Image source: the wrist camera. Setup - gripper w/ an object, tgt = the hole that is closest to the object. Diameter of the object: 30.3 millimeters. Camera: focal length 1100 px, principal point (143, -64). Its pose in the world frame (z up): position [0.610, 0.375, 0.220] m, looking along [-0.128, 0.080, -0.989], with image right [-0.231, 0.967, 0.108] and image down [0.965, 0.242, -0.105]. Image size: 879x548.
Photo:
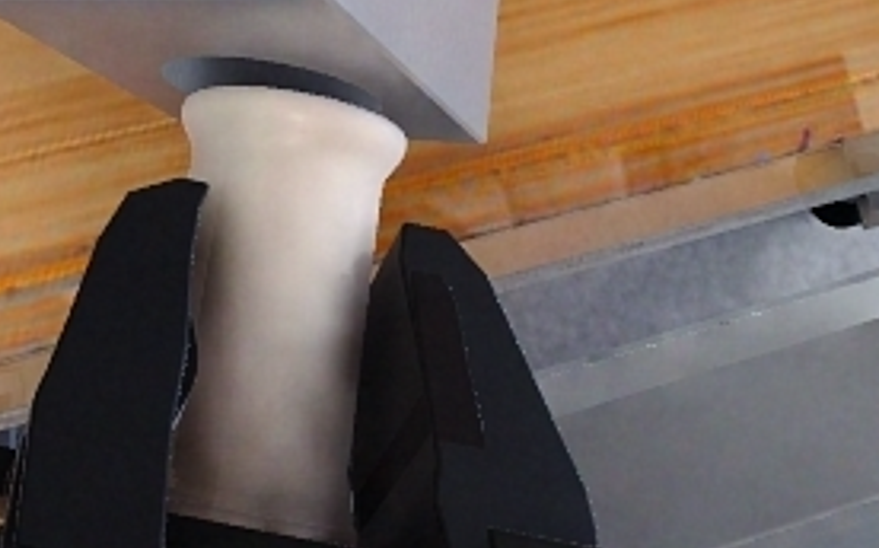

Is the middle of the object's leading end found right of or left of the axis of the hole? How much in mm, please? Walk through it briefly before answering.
Leading end at (293, 117), hole at (269, 92)
Gap along the axis ≈ 3.8 mm
Pushed straight in, it lands at (297, 90)
Its miss has a component of 27.7 px right
Scale that way ≈ 7.26 px/mm
Offset = 27.7 / 7.26 = 3.8 mm
=> 3.8 mm right

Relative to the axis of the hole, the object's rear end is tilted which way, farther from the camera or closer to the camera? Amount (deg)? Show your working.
If it were straight, the object would be seen about 77° from end-on
It's seen about 77° from end-on
Its rear end leans 77 - 77 = 0°
=> 0°

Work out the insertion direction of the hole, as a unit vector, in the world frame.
[-0.97, 0.00, -0.24]

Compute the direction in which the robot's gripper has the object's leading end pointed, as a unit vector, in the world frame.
[-0.97, 0.00, -0.24]

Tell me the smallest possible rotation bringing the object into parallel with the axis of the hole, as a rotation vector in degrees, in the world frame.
[0, 0, 0]

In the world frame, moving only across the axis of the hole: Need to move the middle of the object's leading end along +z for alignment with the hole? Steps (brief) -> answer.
Move right ≈ -3.8 mm, along [-0.06, 0.97, 0.23]
Move farther from the camera ≈ 3.7 mm, along [0.23, 0.24, -0.94]
z: -3.8 × 0.23 + 3.7 × -0.94 = -4.4 mm
=> No

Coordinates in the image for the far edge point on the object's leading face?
(288, 140)

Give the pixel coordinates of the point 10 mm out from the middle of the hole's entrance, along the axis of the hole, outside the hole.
(258, 161)

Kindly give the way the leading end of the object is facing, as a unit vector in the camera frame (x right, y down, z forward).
[0.20, -0.91, 0.36]
